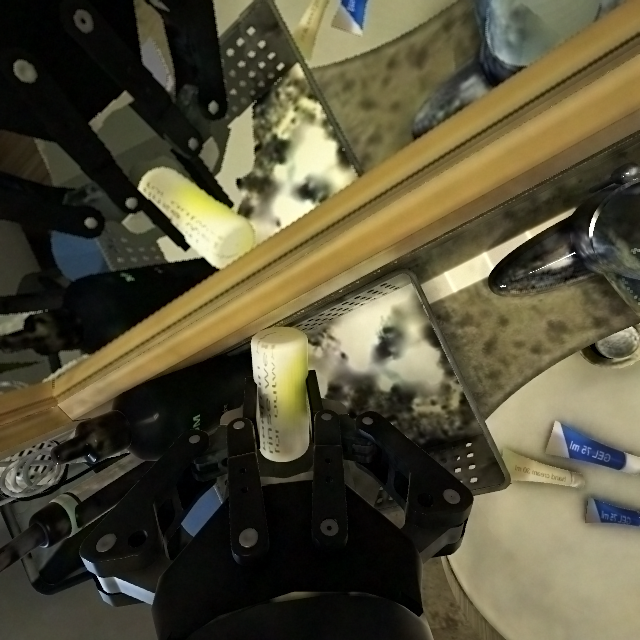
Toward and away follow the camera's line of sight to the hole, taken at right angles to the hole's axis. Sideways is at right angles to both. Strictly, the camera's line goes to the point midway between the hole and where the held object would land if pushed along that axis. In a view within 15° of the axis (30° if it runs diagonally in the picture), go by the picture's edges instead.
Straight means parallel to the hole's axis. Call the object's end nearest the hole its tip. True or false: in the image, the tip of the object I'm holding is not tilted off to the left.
False
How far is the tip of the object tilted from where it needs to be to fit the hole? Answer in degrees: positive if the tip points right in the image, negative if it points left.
-21°
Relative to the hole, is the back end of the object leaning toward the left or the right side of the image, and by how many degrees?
Toward the right side, 21 degrees
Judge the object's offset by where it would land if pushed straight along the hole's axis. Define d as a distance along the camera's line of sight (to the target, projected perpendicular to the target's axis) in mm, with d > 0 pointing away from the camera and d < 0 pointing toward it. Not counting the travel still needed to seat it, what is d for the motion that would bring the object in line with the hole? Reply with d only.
2
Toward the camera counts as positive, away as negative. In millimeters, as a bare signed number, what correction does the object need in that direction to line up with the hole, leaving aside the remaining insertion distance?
-2
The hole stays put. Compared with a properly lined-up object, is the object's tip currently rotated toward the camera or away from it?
The tip is rotated 13° away from the camera.
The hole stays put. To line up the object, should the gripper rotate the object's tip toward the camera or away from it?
Rotate the tip 13° toward the camera.
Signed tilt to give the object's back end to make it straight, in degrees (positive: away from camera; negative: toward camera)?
+13°
